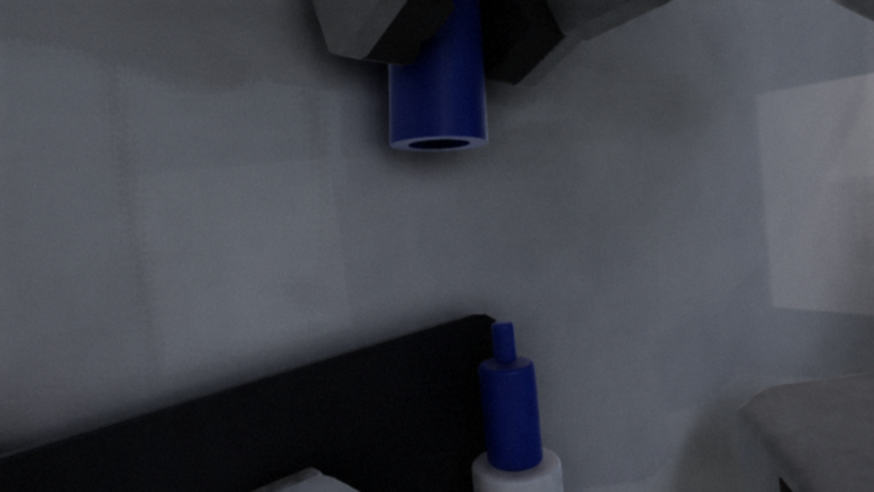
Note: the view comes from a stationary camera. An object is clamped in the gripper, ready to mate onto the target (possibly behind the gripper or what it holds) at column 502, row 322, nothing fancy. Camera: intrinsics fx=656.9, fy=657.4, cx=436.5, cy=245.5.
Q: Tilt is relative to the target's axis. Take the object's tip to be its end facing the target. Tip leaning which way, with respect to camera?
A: Toward the camera.
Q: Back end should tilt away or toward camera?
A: toward
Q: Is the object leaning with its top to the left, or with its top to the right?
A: Top to the right
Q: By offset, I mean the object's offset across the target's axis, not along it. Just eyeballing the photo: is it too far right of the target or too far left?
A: It's too far left.
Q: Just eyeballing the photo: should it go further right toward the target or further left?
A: It should go further right.
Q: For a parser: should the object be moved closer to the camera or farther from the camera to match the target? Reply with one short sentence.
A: It should be moved closer to the camera.
